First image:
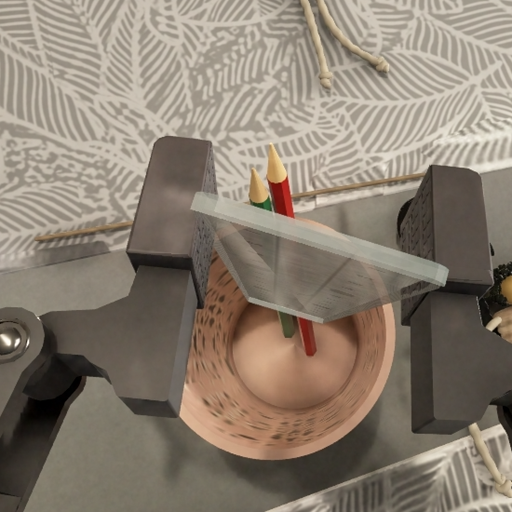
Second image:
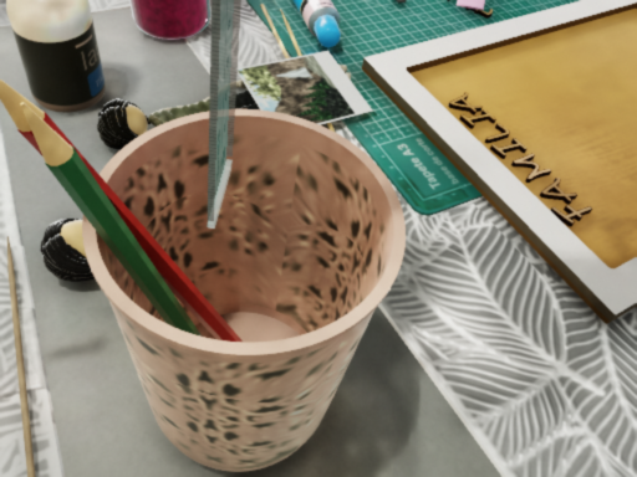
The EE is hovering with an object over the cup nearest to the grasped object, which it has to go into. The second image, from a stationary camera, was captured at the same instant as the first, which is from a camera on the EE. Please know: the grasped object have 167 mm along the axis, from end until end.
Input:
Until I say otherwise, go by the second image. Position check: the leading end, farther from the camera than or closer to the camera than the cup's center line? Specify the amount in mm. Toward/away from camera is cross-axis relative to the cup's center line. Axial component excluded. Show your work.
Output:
Leading end at (220, 197), cup at (250, 212)
Gap along the axis ≈ 2.1 mm
Pushed straight in, it lands at (220, 202)
Its miss has a component of 8.6 px farther from the camera
Scale that way ≈ 2.55 px/mm
Offset = 8.6 / 2.55 = 3.4 mm
So: farther, 3.4 mm
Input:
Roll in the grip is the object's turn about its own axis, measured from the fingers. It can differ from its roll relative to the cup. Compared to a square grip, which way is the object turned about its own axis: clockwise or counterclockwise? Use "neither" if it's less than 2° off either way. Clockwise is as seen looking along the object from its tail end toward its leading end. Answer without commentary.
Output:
clockwise
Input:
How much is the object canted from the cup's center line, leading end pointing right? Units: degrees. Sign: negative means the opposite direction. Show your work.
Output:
Leading end at (220, 197)
50 mm back along its center line: (226, 37)
If it were straight, that would be at (218, 50)
The difference has a component of 7.0 px right
At about 4.4 px/mm, that's 7.0 / 4.4 = 1.6 mm
Its tail end leans asin(1.6 / 50) = 2° that way, so its leading end points left
So: -2
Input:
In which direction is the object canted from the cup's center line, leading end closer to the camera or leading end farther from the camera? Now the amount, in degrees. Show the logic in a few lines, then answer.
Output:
If it were straight, the object would be seen about 42° from end-on
It's seen about 49° from end-on
Its tail end leans 49 - 42 = 7° farther from the camera, so its leading end points closer to the camera
So: closer, 7°
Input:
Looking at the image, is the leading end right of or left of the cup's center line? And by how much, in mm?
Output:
left, 8.7 mm
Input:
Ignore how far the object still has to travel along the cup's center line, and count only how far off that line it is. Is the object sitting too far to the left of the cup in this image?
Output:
Yes
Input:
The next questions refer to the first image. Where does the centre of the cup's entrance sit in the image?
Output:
(274, 332)
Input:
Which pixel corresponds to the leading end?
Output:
(285, 310)
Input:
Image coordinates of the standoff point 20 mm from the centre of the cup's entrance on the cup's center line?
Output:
(268, 329)
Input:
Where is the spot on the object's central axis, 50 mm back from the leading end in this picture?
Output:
(289, 302)
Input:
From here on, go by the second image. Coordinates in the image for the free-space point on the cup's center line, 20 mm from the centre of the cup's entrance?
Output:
(252, 163)
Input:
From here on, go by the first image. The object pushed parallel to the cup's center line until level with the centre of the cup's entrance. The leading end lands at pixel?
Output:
(286, 311)
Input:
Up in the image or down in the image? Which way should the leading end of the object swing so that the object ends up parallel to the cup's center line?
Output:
down
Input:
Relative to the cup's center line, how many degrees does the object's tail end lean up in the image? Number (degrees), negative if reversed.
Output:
-3
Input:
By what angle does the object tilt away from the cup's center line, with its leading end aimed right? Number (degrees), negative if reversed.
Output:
-6
